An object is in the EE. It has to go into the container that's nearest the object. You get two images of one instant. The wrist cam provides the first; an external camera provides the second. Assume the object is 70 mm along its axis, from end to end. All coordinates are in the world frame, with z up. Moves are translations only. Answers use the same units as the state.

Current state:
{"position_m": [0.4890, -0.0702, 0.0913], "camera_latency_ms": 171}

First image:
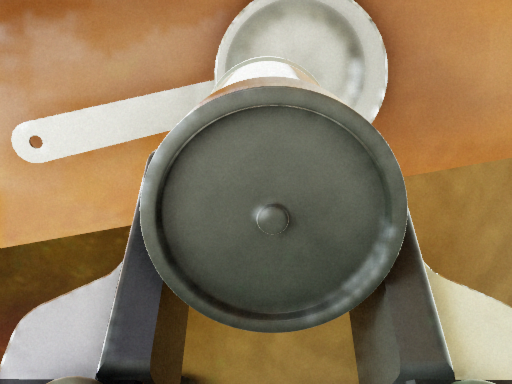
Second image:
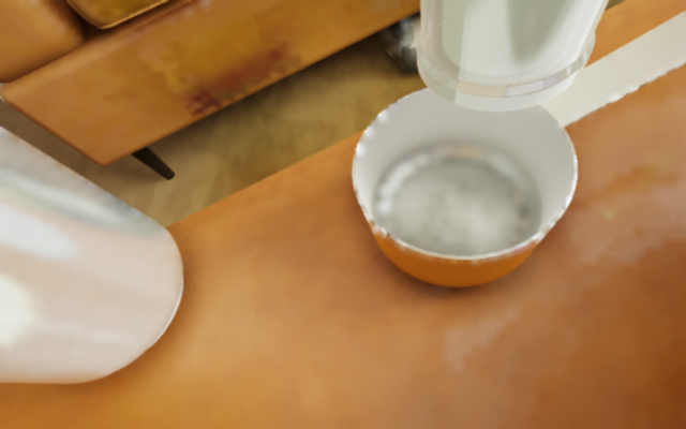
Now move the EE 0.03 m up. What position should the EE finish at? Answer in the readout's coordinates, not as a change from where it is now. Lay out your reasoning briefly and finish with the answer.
Now at [0.4890, -0.0702, 0.0913]
Move by [0.0000, 0.0000, 0.0300]
x: 0.4890 + 0.0000 = 0.4890
y: -0.0702 + 0.0000 = -0.0702
z: 0.0913 + 0.0300 = 0.1213
Final answer: [0.4890, -0.0702, 0.1213]
